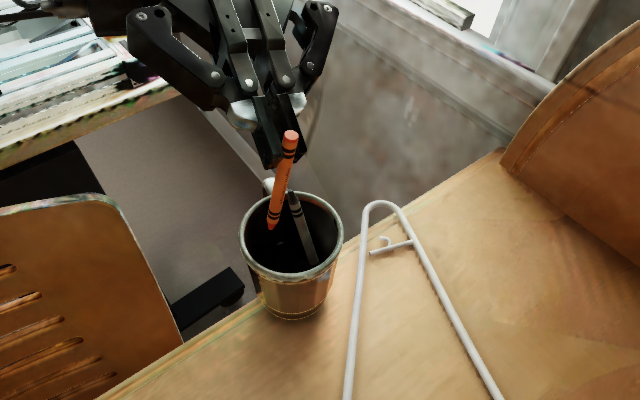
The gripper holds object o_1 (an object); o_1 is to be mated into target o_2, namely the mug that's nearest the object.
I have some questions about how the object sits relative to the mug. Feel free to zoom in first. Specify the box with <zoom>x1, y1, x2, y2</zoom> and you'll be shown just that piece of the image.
<zoom>140, 110, 380, 350</zoom>
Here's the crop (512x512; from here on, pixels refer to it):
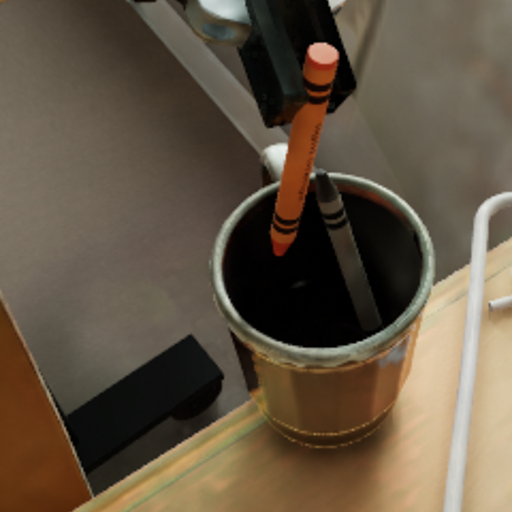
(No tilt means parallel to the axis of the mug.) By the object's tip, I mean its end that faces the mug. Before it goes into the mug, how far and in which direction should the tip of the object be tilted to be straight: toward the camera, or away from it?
2° toward the camera
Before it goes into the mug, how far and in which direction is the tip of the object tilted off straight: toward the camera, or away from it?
2° away from the camera
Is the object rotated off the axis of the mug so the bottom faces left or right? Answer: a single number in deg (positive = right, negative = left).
-10
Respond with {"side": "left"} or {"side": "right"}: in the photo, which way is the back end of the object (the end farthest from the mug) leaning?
{"side": "right"}
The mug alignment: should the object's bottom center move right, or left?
Right
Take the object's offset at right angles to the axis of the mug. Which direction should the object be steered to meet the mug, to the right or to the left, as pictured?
It should be steered to the right.
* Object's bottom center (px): (278, 252)
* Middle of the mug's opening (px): (322, 256)
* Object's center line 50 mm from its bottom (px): (300, 154)
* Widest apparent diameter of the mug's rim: 205 px
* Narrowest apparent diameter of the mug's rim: 168 px
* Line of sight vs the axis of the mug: 35 degrees
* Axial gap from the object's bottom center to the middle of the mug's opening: 1.0 mm
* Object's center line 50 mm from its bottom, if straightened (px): (268, 150)
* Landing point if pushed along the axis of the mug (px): (279, 254)
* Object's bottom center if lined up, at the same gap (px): (322, 255)
